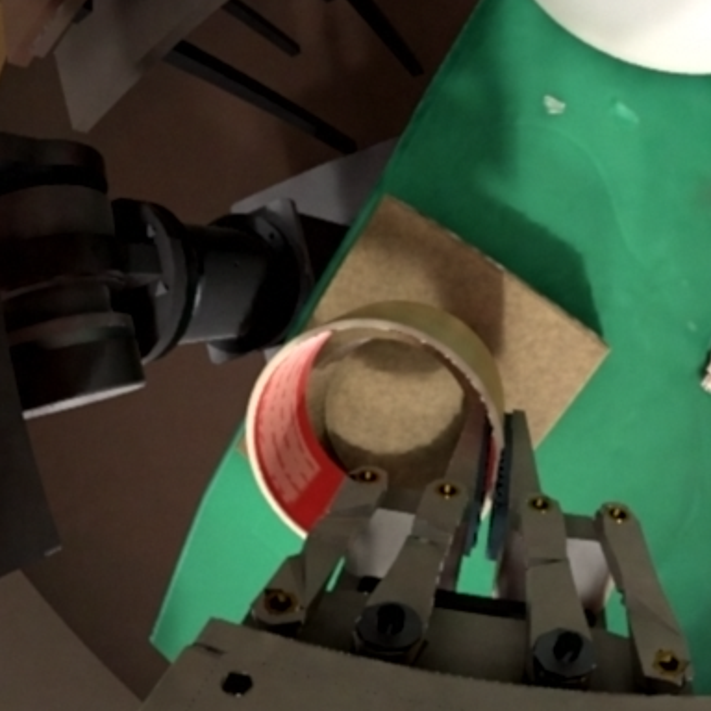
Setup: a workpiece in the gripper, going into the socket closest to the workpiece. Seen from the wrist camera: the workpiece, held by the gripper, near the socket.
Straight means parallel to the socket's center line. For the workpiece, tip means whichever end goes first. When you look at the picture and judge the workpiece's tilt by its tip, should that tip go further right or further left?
The tip should go further right.
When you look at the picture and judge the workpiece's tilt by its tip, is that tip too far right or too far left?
The tip is too far left.
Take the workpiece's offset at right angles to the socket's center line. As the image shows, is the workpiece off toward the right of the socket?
Yes
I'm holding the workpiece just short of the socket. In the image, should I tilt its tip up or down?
Down
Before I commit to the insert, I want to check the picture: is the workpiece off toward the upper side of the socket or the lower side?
It's off toward the upper side in the picture.
